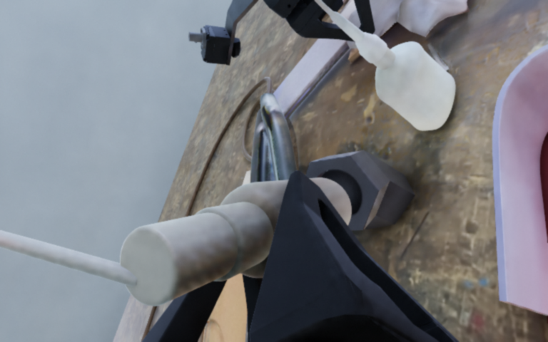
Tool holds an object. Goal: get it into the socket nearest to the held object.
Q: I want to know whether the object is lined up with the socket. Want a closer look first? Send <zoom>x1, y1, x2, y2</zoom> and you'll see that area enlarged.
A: <zoom>110, 22, 430, 342</zoom>
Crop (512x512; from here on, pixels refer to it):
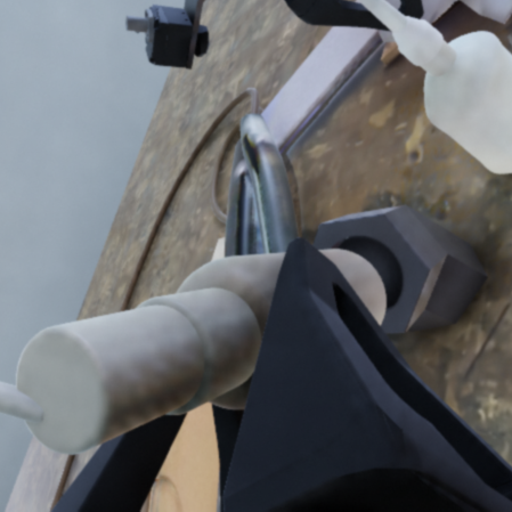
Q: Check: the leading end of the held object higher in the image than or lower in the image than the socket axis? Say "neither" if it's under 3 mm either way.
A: neither
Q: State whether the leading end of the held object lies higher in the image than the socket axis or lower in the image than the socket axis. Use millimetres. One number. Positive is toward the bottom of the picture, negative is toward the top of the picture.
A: -2.3
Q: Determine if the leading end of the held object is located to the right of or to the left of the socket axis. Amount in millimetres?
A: 5.6 mm right
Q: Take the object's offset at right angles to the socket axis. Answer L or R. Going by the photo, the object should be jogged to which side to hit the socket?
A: L
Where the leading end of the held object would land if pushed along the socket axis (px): (374, 273)
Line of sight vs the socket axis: 23°
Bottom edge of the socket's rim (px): (359, 317)
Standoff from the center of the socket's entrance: 38.8 mm
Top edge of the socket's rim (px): (362, 235)
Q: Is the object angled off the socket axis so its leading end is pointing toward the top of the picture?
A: No
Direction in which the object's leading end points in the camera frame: [0.45, 0.00, 0.89]
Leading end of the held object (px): (338, 298)
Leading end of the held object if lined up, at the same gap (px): (322, 302)
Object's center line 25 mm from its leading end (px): (310, 307)
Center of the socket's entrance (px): (360, 277)
